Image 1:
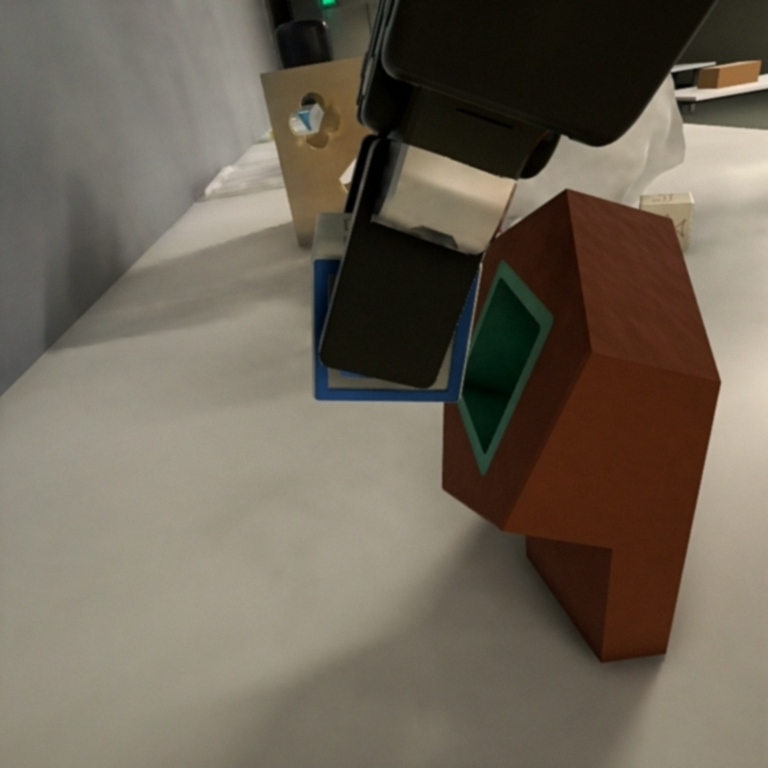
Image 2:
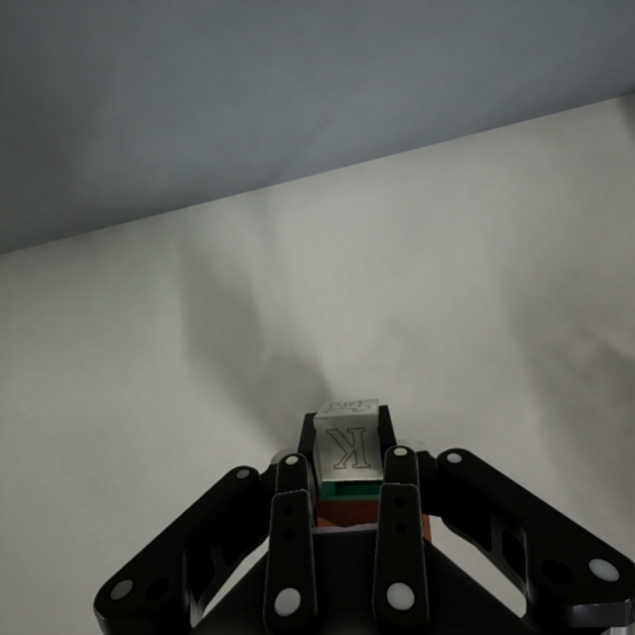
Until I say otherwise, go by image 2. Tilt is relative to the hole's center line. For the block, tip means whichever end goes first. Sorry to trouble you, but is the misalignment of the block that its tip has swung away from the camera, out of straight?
No
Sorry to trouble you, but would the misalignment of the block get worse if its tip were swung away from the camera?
No
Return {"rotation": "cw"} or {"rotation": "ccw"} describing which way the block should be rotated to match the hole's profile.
{"rotation": "ccw"}
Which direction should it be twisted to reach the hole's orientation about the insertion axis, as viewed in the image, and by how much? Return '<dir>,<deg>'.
counterclockwise,3
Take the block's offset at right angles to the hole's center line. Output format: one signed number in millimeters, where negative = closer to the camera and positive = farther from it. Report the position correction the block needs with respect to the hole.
10.3
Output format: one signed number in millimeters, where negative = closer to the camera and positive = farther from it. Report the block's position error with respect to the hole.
-10.3
